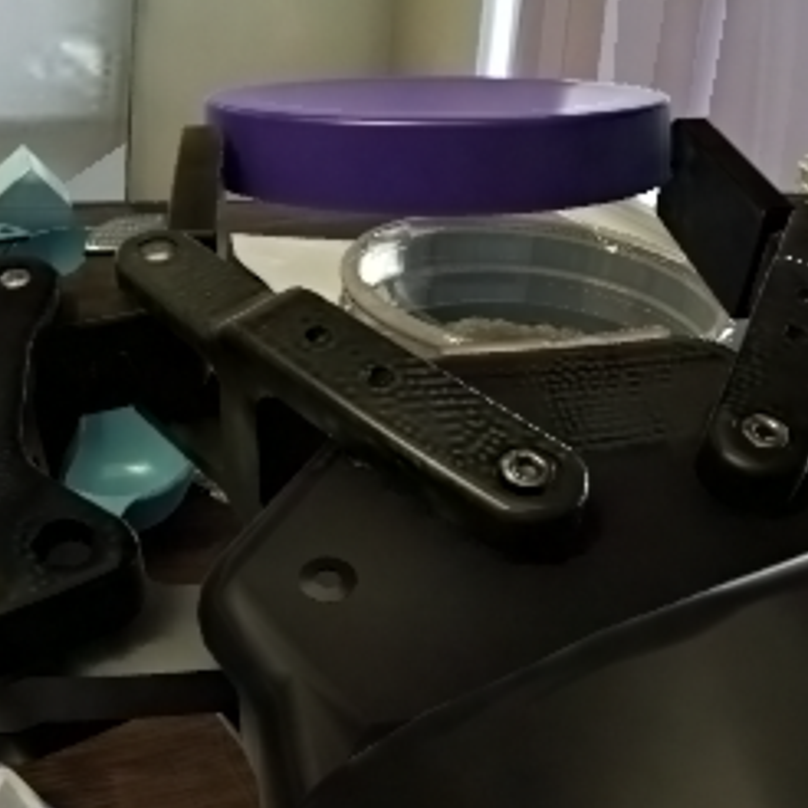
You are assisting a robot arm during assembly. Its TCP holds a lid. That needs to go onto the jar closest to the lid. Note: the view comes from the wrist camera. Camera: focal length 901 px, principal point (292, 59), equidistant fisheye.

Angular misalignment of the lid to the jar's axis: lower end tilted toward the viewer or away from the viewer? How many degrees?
4 deg toward

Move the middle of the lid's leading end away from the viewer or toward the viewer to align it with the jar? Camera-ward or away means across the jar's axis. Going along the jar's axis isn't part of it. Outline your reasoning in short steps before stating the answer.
Lower end at (436, 164), jar at (542, 271)
Gap along the axis ≈ 23.0 mm
Pushed straight on, it lands at (423, 270)
Its miss has a component of 15.4 px toward the viewer
Scale that way ≈ 1.62 px/mm
Offset = 15.4 / 1.62 = 9.5 mm
So: away

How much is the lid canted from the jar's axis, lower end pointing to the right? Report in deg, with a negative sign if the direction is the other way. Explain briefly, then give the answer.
Lower end at (436, 164)
10 mm back along its center line: (437, 115)
If it were straight, that would be at (442, 115)
The difference has a component of 5.8 px to the left
At about 4.96 px/mm, that's 5.8 / 4.96 = 1.2 mm
Its back end leans asin(1.2 / 10) = 7° that way, so its lower end points to the right
So: 7

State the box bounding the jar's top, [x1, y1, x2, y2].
[347, 211, 731, 358]

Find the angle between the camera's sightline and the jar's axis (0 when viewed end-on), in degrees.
70

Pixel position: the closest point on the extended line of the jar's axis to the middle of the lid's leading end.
(559, 169)
